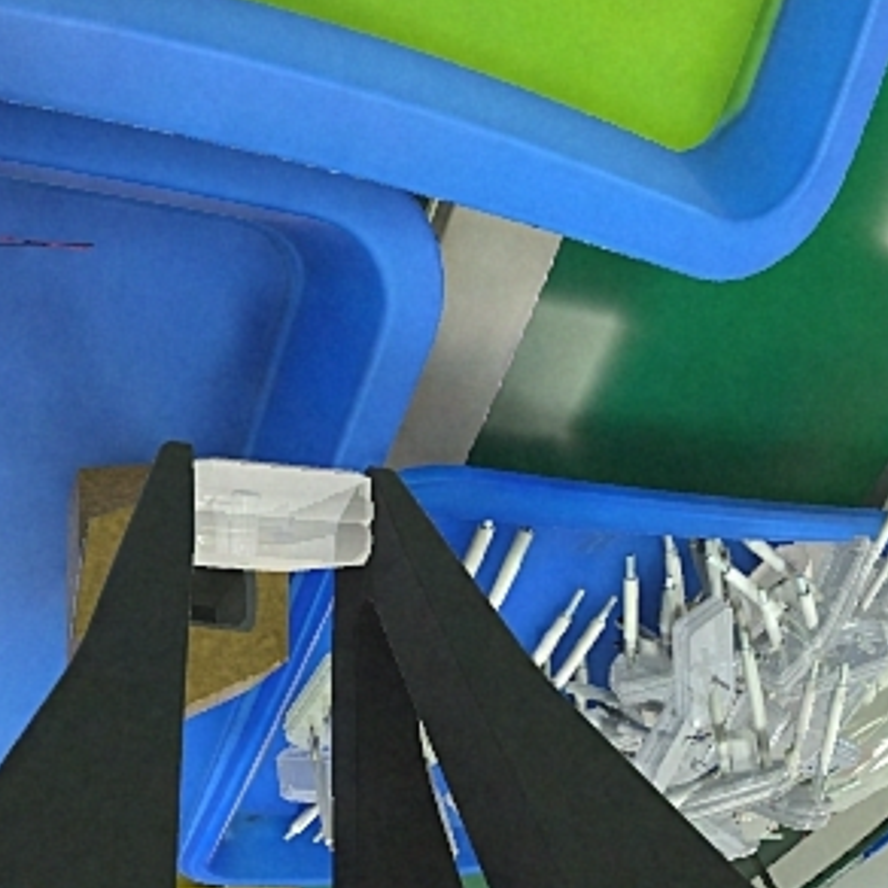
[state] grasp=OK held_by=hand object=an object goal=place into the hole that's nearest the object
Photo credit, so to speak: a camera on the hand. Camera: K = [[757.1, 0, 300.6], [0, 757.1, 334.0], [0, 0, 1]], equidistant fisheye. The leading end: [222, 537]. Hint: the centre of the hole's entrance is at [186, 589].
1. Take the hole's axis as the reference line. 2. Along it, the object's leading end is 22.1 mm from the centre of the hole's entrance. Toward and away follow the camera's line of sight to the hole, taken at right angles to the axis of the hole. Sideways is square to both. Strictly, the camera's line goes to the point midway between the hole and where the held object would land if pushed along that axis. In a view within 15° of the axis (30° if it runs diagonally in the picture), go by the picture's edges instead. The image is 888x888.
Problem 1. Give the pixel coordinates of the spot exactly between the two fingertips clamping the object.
[270, 483]

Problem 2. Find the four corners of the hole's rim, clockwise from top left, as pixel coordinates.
[128, 551], [247, 568], [245, 626], [122, 611]

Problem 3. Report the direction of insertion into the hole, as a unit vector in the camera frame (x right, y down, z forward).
[-0.31, 0.60, 0.74]

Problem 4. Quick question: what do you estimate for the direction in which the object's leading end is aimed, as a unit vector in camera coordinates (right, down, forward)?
[-0.24, 0.32, 0.92]

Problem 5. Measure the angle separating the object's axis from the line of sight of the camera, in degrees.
8 degrees

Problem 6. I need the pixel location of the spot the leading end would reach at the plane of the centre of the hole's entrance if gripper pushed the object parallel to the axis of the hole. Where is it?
[196, 580]

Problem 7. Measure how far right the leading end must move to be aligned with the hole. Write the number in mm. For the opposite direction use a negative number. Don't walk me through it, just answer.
-1

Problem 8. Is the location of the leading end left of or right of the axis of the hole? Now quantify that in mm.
Right, 1 mm

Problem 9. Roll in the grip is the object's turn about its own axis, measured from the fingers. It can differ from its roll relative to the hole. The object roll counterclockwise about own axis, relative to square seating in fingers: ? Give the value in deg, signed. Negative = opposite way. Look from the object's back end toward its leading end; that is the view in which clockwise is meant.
+1

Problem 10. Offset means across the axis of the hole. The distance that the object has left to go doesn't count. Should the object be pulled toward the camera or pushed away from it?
pulled

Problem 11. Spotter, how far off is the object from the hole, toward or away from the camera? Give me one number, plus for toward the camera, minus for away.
-3 mm

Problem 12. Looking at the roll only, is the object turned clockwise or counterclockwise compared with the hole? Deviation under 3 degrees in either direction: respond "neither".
neither

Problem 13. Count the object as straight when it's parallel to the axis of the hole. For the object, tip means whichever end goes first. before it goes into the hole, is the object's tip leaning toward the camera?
no

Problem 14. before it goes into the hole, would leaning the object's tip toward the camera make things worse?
no

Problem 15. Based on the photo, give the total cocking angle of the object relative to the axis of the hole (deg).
20 degrees
